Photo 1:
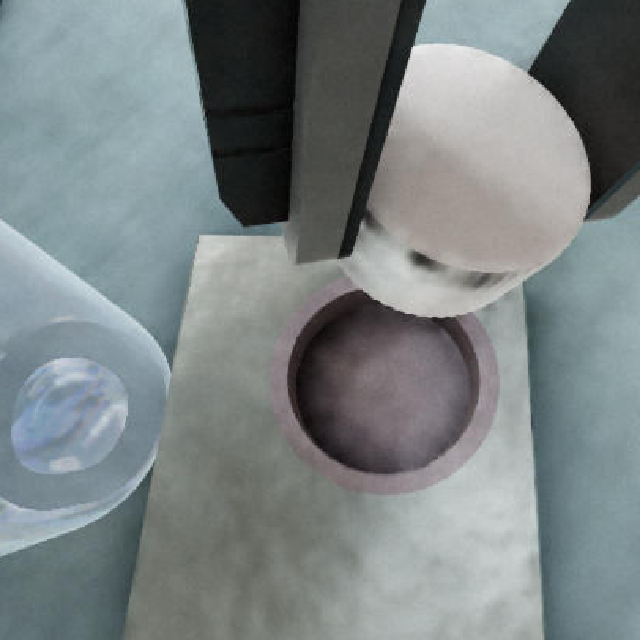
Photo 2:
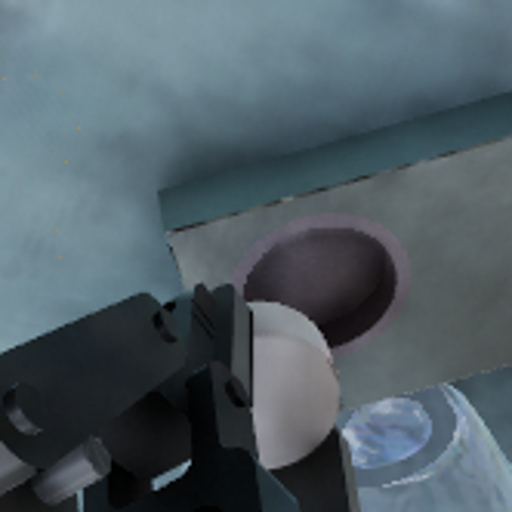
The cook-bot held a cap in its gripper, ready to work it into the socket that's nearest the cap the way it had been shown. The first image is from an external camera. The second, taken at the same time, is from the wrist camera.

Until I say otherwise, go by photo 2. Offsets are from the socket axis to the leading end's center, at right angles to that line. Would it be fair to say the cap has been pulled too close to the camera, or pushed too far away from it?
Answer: pulled

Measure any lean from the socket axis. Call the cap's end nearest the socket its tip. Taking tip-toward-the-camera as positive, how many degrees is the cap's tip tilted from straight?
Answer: -15 degrees
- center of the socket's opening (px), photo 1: (381, 374)
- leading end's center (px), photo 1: (422, 219)
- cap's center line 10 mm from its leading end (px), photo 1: (450, 178)
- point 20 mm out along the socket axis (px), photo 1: (383, 343)
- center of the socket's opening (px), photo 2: (320, 292)
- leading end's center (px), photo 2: (254, 367)
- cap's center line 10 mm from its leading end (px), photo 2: (259, 390)
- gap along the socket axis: 24.0 mm
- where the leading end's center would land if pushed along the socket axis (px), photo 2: (238, 297)
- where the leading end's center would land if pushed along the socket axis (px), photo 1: (411, 285)
